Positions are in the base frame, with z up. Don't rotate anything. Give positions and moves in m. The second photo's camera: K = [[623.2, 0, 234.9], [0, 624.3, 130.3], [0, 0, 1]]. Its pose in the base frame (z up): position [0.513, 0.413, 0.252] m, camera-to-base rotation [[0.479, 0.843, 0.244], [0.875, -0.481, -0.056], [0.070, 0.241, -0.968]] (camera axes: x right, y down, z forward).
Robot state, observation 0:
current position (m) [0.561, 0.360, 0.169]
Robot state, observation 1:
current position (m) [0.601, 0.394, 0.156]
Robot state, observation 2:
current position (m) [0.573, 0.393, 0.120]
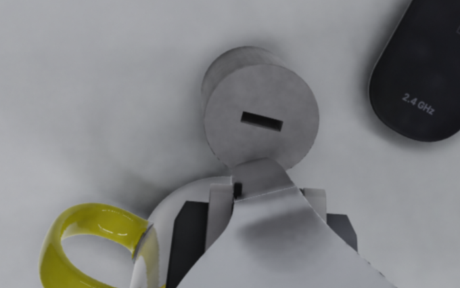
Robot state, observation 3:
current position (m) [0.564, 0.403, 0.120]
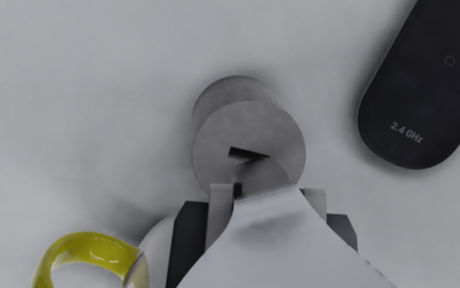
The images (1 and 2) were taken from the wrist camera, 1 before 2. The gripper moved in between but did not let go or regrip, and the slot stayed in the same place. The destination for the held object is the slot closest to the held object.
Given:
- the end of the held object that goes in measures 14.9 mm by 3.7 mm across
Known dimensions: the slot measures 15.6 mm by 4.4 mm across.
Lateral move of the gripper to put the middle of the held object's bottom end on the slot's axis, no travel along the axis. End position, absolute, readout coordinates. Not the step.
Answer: [0.561, 0.403, 0.120]
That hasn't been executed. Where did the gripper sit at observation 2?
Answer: [0.573, 0.393, 0.120]
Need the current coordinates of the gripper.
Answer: [0.564, 0.403, 0.120]
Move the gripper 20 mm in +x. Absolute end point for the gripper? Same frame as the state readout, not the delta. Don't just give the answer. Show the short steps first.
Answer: Now at [0.564, 0.403, 0.120]
Move by [0.020, 0.000, 0.000]
x: 0.564 + 0.020 = 0.584
y: 0.403 + 0.000 = 0.403
z: 0.120 + 0.000 = 0.120
Answer: [0.584, 0.403, 0.120]
